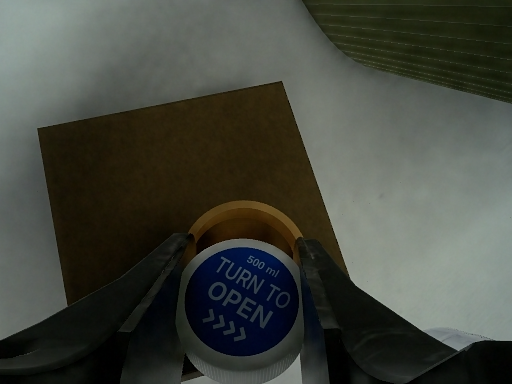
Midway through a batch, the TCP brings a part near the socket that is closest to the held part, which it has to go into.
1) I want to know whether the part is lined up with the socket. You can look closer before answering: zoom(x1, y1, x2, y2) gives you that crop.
zoom(140, 134, 390, 384)
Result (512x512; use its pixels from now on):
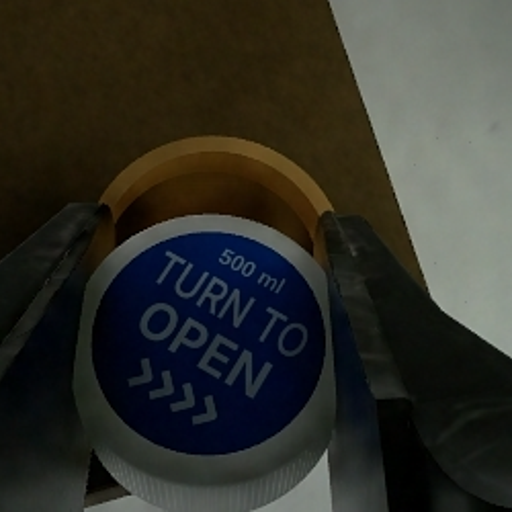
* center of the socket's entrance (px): [216, 260]
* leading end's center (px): [210, 382]
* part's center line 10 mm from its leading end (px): [209, 353]
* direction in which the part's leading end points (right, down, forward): [0.00, 0.51, 0.86]
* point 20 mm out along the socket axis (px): [230, 219]
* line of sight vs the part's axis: 18°
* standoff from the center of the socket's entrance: 19.4 mm
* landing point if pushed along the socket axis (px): [199, 405]
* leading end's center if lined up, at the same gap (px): [229, 220]
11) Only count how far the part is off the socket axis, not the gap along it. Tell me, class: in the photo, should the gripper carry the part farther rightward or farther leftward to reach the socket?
It should carry it farther rightward.
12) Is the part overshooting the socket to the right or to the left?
left
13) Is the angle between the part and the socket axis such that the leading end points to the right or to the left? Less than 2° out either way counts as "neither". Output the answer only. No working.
right
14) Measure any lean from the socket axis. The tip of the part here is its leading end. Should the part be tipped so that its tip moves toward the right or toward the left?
Its tip should move toward the left.
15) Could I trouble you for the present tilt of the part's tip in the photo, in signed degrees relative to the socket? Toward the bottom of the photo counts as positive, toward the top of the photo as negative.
+9°
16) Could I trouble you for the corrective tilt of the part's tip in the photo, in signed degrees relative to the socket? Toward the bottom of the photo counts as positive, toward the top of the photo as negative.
-9°
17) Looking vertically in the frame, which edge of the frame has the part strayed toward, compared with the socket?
The bottom edge
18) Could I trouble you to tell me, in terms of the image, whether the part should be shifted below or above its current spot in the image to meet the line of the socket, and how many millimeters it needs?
Above, 19.7 mm
